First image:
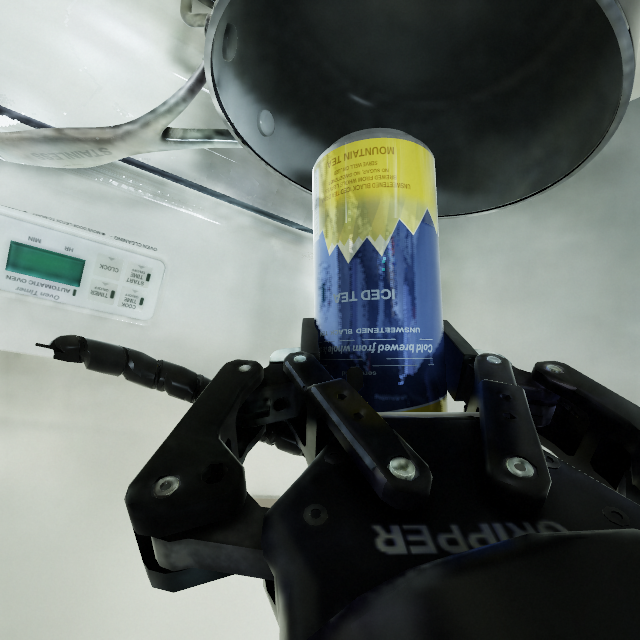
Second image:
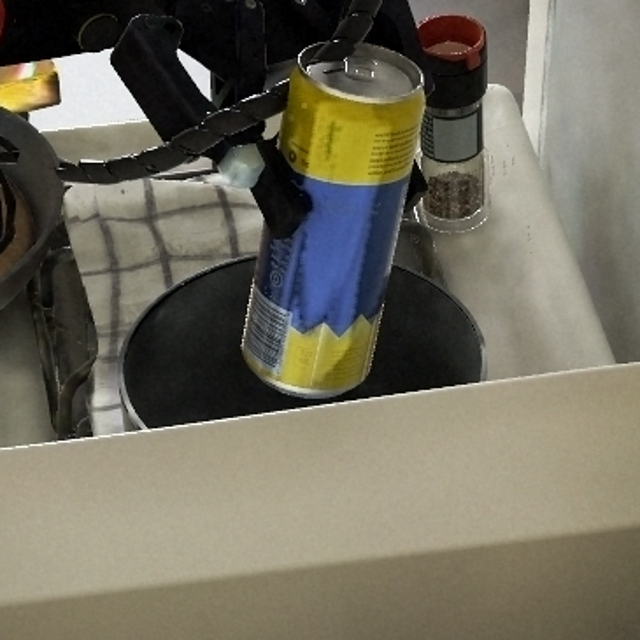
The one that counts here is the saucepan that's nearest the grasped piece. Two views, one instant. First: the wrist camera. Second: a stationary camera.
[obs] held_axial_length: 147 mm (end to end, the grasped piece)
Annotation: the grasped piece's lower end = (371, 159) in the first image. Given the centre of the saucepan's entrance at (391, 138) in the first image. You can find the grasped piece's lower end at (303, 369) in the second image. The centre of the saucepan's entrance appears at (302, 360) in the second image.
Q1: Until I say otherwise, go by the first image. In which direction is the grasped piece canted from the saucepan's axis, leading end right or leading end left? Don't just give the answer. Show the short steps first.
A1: Leading end at (371, 159)
50 mm back along its center line: (374, 260)
If it were straight, that would be at (349, 258)
The difference has a component of 24.9 px right
At about 2.14 px/mm, that's 24.9 / 2.14 = 11.6 mm
Its back end leans asin(11.6 / 50) = 13° that way, so its leading end points left
=> left

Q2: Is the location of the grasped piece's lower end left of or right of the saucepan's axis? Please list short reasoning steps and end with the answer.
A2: Leading end at (371, 159), saucepan at (391, 138)
Gap along the axis ≈ 5.4 mm
Pushed straight in, it lands at (373, 148)
Its miss has a component of 15.3 px left
Scale that way ≈ 2.14 px/mm
Offset = 15.3 / 2.14 = 7.1 mm
=> left

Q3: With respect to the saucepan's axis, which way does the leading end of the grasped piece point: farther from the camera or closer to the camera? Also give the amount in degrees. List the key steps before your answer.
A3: If it were straight, the grasped piece would be seen about 59° from end-on
It's seen about 59° from end-on
Its back end leans 59 - 59 = 0°
=> 0°

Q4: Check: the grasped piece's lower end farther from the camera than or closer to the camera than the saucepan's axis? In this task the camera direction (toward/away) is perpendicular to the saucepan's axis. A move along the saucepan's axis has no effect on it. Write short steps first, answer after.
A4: The first image: leading end at (371, 159), saucepan at (391, 138)
The second image: leading end at (303, 369), saucepan at (302, 360)
Let g be the gap along the axis, d the offset away from the first image's camera, and s the offset to the right in the first image
s ≈ -7.2 mm
In the first image it looks 10.0 mm out along the axis: 0.82 g + 0.57 d + 0.01 s = 10.0
In the second image it looks -4.0 mm out along the axis: 0.75 g - 0.52 d + 0.4 s = -4.0
Solving: g = 5.4 mm, d = 9.9 mm
=> farther
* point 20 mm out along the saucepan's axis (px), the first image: (382, 179)
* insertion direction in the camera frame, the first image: [0.22, -0.97, 0.09]
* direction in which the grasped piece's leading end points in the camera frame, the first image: [-0.01, -0.99, 0.11]
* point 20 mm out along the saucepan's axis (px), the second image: (301, 326)
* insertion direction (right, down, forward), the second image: [0.02, 0.74, 0.67]
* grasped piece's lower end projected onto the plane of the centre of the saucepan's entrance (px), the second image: (303, 379)
